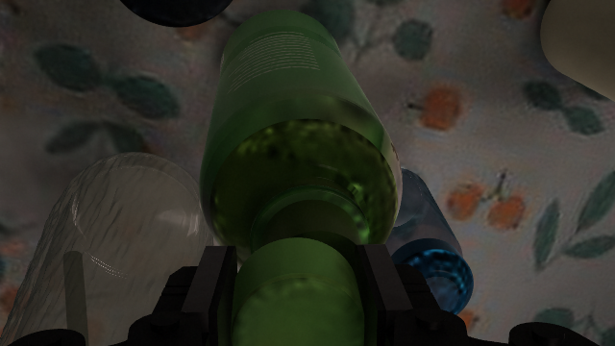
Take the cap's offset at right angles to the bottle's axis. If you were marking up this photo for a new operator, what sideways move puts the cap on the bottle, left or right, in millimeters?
Right, 5 mm
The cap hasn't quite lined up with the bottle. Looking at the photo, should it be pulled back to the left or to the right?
It should be pulled back to the right.
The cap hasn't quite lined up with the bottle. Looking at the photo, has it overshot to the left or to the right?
It has overshot to the left.
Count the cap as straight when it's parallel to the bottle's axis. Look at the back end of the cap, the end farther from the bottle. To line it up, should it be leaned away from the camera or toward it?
Away
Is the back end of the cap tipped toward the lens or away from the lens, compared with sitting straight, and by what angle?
Toward the lens, 4°
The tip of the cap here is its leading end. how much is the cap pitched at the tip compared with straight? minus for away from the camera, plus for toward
-4°
